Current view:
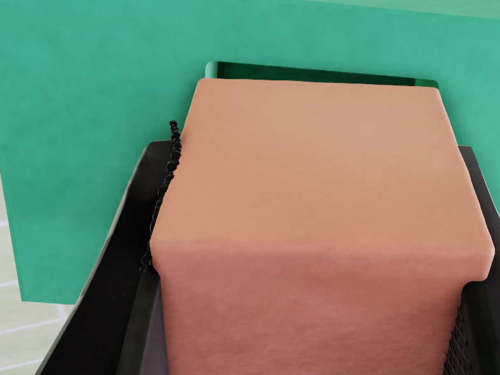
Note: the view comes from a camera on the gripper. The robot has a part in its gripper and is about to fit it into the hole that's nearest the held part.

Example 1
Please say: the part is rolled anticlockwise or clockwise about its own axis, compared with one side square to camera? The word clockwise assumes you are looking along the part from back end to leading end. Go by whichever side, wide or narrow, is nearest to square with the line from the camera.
clockwise

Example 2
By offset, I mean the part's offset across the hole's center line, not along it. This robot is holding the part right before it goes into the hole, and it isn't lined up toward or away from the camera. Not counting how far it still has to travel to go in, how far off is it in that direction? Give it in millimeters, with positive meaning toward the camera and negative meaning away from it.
+2.1 mm

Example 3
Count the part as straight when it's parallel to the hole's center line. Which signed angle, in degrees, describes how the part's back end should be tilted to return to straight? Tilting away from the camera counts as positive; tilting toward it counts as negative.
-6°

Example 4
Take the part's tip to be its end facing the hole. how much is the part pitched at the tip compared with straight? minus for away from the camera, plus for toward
+6°

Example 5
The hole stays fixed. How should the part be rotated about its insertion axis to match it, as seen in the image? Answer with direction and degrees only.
clockwise 3 degrees

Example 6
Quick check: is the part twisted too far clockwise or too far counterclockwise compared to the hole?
counterclockwise
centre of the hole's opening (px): (311, 176)
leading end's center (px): (312, 183)
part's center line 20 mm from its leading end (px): (312, 272)
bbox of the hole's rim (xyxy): [200, 58, 441, 272]
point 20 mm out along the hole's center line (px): (312, 246)
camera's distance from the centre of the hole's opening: 10.7 cm
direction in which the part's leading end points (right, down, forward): [0.00, -0.59, 0.81]
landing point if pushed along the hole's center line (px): (312, 165)
